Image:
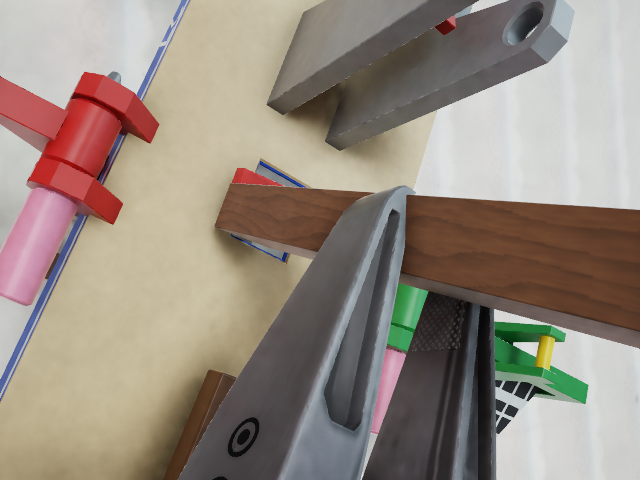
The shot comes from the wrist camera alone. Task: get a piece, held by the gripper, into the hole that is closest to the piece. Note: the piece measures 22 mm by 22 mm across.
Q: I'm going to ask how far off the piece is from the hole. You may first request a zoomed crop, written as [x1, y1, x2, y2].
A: [90, 50, 410, 370]
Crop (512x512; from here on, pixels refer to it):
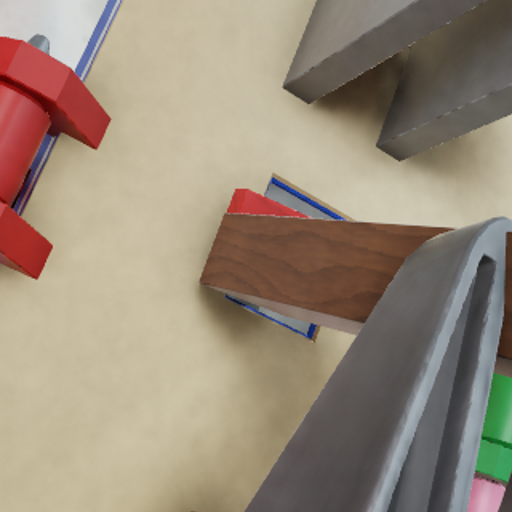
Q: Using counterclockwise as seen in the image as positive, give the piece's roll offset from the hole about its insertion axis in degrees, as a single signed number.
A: 5
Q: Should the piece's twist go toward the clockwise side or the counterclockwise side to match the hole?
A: clockwise
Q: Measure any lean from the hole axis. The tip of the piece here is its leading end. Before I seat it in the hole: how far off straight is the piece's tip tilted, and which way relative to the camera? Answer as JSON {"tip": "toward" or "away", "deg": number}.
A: {"tip": "away", "deg": 5}
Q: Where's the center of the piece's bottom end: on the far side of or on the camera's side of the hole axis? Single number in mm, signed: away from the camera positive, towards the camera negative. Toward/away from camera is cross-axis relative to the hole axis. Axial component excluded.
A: -12
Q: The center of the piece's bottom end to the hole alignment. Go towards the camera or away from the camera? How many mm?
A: 12 mm away
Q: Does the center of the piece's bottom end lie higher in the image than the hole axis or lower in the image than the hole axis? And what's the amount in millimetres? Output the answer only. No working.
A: 4 mm higher
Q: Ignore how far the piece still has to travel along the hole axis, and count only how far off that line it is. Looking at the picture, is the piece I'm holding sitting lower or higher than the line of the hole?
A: higher
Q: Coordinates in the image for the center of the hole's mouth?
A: (293, 258)
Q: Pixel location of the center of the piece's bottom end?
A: (257, 251)
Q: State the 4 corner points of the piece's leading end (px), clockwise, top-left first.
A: (232, 186), (315, 223), (281, 314), (196, 281)
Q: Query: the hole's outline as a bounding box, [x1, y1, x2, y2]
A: [224, 173, 356, 341]
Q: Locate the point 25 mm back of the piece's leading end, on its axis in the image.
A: (308, 259)
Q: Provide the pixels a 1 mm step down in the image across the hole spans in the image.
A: 4.3
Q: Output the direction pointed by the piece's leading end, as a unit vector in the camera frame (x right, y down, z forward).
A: [-0.50, -0.10, 0.86]
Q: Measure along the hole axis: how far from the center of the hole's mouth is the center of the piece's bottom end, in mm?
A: 6 mm
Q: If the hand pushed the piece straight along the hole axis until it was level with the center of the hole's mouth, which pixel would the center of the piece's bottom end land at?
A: (245, 255)
